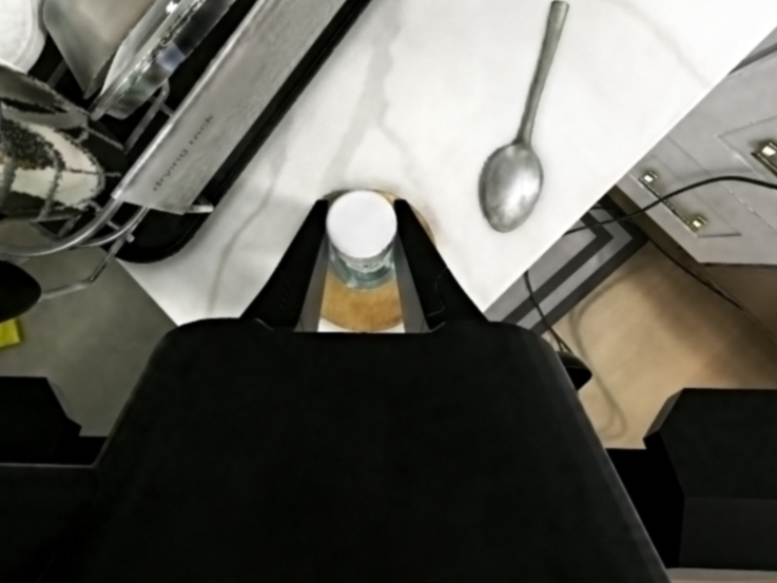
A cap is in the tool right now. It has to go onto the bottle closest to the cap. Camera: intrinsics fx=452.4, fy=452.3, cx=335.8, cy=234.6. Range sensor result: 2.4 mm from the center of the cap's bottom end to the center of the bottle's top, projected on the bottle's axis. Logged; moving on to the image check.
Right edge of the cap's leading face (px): (394, 234)
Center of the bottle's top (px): (364, 248)
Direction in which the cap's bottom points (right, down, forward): [0.07, 0.17, 0.98]
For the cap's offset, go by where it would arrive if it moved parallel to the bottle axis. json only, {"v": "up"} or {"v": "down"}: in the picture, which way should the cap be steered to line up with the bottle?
{"v": "down"}
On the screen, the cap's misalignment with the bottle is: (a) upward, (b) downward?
(a) upward
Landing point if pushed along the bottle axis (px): (361, 234)
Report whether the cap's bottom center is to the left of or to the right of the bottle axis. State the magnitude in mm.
1.1 mm left
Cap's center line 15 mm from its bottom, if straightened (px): (361, 232)
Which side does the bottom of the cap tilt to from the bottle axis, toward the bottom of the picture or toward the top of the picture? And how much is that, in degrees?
7 deg down
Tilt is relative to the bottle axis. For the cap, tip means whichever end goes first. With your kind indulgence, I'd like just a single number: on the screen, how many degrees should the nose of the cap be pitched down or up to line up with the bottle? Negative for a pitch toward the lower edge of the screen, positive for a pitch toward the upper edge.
+7°
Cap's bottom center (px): (361, 234)
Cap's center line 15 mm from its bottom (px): (361, 226)
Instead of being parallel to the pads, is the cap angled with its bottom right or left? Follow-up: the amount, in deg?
1 deg right
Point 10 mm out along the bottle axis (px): (364, 247)
